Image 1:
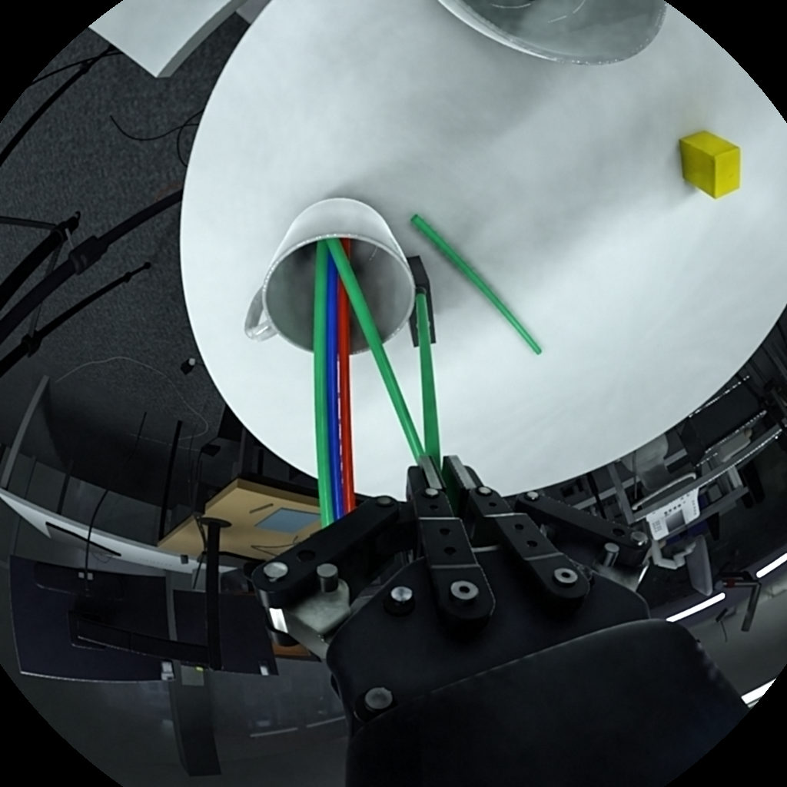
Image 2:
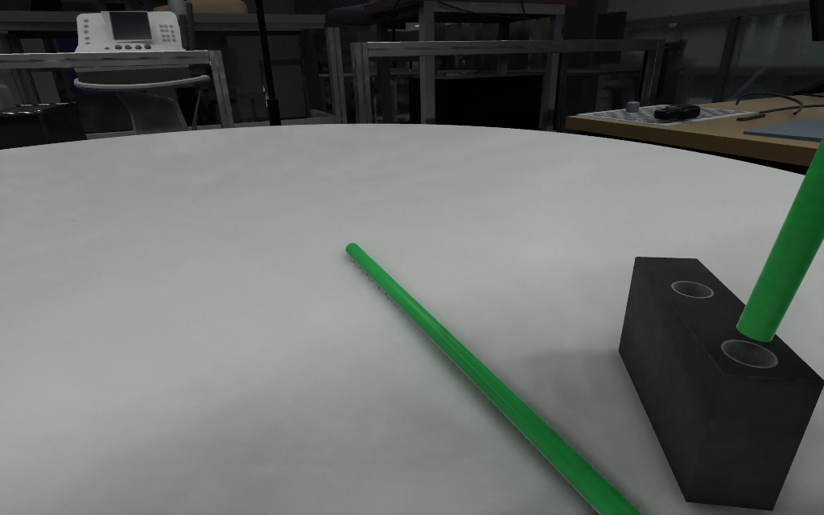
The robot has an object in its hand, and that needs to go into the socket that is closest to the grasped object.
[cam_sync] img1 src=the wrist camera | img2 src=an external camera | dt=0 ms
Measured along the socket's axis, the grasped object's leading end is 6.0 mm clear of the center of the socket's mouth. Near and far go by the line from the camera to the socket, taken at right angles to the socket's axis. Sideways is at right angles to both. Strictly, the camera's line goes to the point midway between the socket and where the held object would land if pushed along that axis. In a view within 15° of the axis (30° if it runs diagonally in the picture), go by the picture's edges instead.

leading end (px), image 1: [420, 297]
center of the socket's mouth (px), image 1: [418, 293]
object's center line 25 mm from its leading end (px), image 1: [422, 318]
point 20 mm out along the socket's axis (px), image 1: [423, 308]
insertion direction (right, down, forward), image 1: [-0.13, -0.79, 0.60]
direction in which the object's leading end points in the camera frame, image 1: [0.01, -0.82, 0.58]
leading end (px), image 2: [753, 332]
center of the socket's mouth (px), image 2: [748, 353]
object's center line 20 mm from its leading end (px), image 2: [789, 260]
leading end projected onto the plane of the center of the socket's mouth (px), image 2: [747, 353]
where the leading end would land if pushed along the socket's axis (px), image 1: [419, 293]
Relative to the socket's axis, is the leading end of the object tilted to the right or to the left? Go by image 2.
left
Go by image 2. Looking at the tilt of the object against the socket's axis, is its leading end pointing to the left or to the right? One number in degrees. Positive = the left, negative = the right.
6
